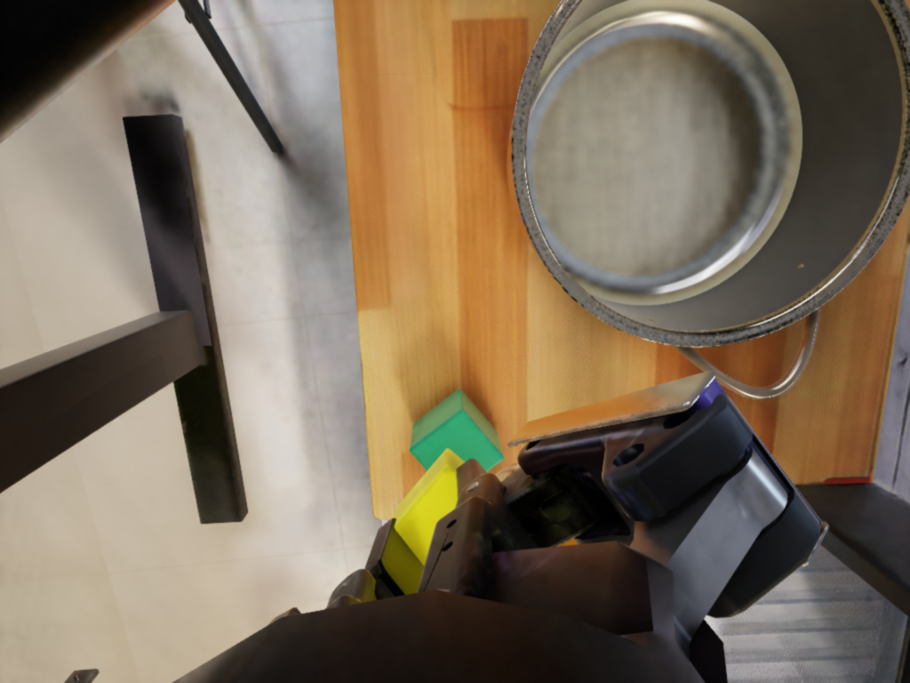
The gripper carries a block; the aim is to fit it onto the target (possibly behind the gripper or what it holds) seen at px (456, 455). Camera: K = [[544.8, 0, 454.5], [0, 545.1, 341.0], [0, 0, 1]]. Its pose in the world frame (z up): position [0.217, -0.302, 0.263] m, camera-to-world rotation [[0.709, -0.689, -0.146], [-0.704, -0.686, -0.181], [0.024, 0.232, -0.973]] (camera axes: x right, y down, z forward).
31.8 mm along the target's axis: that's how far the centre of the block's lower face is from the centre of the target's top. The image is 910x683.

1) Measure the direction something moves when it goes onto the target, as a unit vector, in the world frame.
[0.00, 0.00, -1.00]

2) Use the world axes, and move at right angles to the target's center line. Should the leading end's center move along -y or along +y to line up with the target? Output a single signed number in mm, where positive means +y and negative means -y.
0.9

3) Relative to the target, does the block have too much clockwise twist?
No.

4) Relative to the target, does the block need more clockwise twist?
Yes.

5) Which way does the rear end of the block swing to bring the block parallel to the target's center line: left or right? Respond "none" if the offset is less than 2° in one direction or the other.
none

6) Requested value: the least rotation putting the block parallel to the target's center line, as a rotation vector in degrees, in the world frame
[10, -8, 0]

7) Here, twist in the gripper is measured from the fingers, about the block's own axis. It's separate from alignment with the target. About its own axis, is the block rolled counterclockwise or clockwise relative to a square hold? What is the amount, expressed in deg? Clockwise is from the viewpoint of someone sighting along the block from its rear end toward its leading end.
12° counterclockwise

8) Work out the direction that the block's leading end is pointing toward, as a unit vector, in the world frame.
[-0.14, -0.17, -0.98]

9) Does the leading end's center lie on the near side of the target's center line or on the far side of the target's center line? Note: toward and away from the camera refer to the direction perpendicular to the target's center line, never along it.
far side

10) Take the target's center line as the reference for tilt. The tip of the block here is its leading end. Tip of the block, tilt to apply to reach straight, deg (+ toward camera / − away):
13°

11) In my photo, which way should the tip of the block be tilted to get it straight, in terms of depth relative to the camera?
Toward the camera
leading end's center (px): (452, 502)
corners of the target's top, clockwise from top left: (408, 450), (462, 409), (504, 459), (451, 498)
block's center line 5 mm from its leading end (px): (452, 506)
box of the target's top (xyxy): [408, 409, 504, 498]
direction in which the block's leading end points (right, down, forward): [0.00, -0.01, 1.00]
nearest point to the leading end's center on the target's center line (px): (459, 492)
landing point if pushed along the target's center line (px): (450, 463)
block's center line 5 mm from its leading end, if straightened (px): (452, 509)
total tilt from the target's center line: 13°
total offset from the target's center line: 4.7 mm
